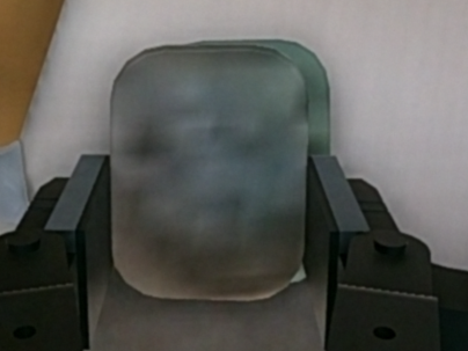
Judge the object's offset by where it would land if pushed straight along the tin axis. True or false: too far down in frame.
True

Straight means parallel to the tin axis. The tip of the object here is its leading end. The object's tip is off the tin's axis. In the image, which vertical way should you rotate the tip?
Down

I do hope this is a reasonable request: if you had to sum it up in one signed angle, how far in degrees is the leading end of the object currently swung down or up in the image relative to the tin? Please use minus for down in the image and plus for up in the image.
+18.5°

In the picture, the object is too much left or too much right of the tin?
Too much left

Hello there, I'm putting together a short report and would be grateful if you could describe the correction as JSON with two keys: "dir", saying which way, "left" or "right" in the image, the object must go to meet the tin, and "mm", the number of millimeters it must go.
{"dir": "right", "mm": 7.3}

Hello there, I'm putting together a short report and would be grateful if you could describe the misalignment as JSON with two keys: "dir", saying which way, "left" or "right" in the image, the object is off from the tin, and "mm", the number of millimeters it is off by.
{"dir": "left", "mm": 7.3}
